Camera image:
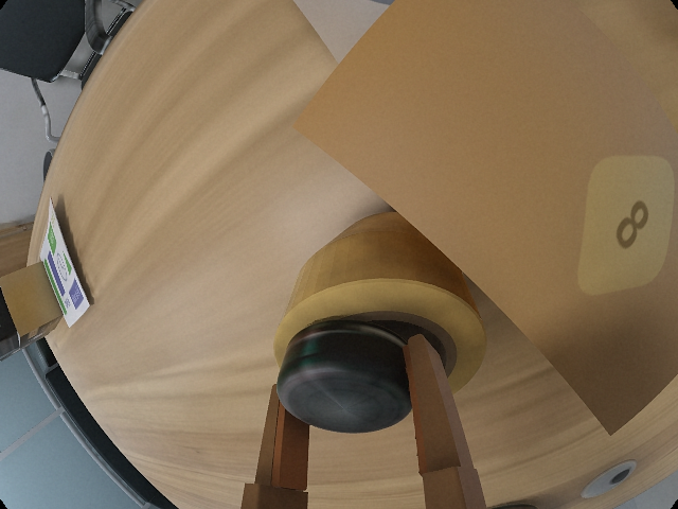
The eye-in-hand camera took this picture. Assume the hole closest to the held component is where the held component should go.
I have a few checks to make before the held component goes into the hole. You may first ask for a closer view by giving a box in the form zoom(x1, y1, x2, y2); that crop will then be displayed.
zoom(140, 120, 520, 500)
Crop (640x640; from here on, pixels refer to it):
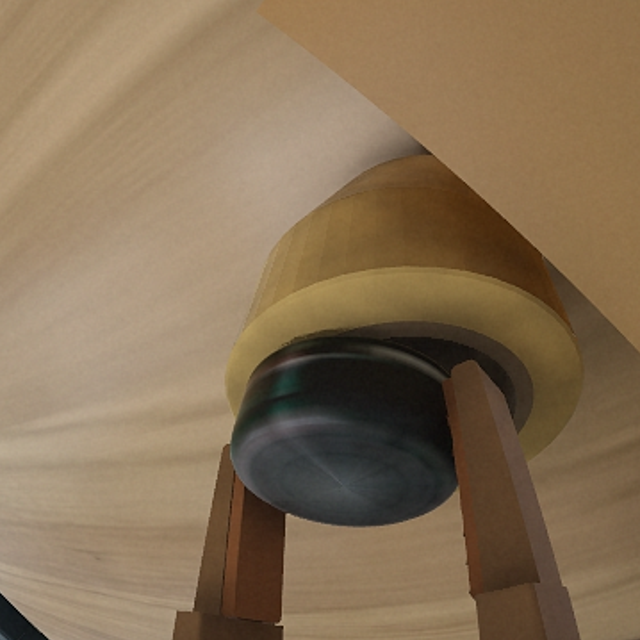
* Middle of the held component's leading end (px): (353, 411)
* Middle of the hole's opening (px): (405, 416)
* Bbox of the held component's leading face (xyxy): [246, 333, 463, 467]
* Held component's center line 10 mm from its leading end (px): (348, 455)
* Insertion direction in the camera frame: [0.09, -0.51, 0.86]
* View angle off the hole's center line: 53°
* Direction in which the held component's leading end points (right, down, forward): [0.11, -0.50, 0.86]
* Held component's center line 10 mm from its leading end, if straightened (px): (349, 455)
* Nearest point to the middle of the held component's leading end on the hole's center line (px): (405, 423)
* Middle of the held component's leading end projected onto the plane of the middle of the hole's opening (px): (353, 405)

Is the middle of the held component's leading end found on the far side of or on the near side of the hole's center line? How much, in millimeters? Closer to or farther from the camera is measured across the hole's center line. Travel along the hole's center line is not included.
3.3 mm to the near side

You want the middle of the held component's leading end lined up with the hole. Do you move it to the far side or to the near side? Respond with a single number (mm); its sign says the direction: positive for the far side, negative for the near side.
3.3

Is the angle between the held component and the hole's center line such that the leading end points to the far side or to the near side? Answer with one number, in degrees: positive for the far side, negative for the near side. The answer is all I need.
0

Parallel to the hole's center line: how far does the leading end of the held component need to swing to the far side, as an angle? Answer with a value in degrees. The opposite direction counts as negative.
0
